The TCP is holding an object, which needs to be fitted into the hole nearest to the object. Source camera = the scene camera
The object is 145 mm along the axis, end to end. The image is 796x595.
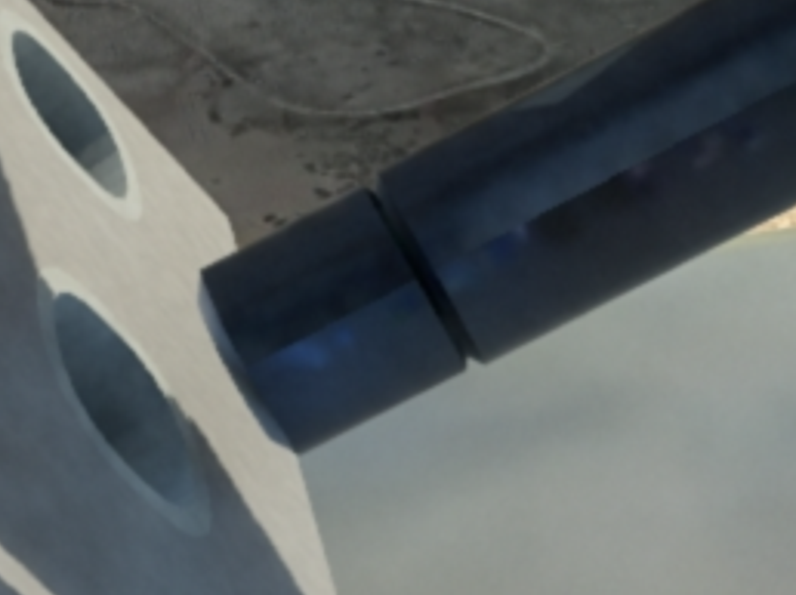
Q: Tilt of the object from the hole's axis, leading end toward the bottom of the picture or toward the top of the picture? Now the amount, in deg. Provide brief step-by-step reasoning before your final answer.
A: Leading end at (233, 370)
30 mm back along its center line: (729, 113)
If it were straight, that would be at (712, 73)
The difference has a component of 44.5 px toward the bottom of the picture
At about 19.58 px/mm, that's 44.5 / 19.58 = 2.3 mm
Its tail end leans asin(2.3 / 30) = 4° that way, so its leading end points toward the top of the picture
Final answer: up, 4 deg
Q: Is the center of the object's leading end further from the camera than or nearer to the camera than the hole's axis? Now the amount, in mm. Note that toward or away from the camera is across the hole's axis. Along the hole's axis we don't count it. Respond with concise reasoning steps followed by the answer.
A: Leading end at (233, 370), hole at (124, 397)
Gap along the axis ≈ 4.9 mm
Pushed straight in, it lands at (162, 414)
Its miss has a component of 23.1 px further from the camera
Scale that way ≈ 5.45 px/mm
Offset = 23.1 / 5.45 = 4.2 mm
Final answer: further, 4.2 mm
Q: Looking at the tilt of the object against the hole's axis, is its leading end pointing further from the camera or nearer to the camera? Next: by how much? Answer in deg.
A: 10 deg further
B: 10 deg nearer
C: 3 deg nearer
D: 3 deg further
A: B
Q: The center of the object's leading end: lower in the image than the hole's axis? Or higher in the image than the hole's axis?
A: lower
